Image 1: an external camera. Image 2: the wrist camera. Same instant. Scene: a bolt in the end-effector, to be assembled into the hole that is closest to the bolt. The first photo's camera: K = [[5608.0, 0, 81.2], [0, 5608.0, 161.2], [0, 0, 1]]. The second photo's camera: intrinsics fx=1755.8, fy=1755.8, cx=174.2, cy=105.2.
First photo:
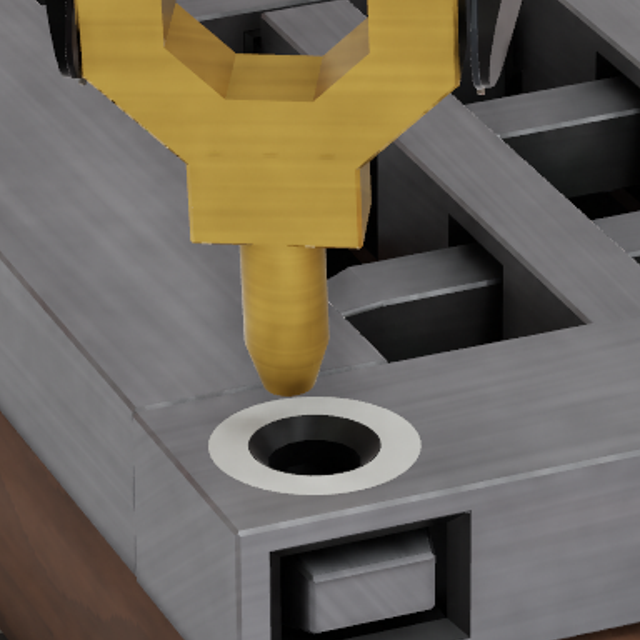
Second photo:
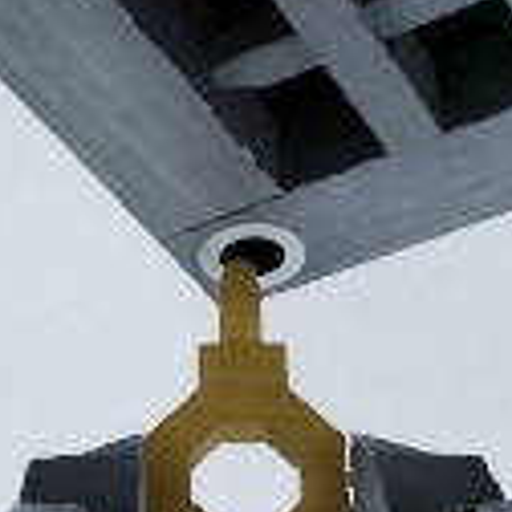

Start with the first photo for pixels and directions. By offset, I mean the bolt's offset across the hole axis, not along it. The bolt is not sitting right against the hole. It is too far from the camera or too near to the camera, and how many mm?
Too far from the camera, by 3.0 mm.
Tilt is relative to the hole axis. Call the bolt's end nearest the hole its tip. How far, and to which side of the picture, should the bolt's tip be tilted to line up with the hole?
2° to the left
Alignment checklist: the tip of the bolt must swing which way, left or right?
left
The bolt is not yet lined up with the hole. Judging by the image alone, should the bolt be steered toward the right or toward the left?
Toward the right
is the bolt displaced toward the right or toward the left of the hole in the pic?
toward the left
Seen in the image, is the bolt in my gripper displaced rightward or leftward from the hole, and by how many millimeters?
Leftward, 1.8 mm
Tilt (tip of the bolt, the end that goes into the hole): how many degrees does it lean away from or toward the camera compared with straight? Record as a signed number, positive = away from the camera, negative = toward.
8°
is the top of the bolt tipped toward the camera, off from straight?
yes
